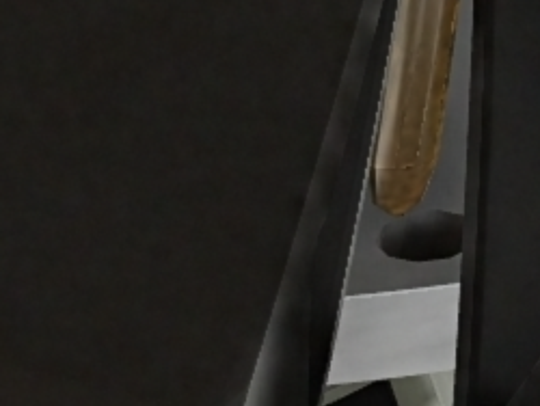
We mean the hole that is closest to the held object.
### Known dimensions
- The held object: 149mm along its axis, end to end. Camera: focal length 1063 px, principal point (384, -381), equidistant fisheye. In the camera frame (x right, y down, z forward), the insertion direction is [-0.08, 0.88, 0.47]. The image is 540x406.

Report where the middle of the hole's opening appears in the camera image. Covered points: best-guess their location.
(428, 235)
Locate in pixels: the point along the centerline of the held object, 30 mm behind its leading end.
(421, 35)
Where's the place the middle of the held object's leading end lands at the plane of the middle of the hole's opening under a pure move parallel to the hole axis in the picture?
(392, 231)
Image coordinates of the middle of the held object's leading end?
(396, 211)
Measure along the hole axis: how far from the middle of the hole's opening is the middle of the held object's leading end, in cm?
0.5 cm
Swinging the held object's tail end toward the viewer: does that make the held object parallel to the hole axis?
yes
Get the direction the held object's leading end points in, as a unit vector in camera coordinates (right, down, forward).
[-0.08, 0.93, 0.35]
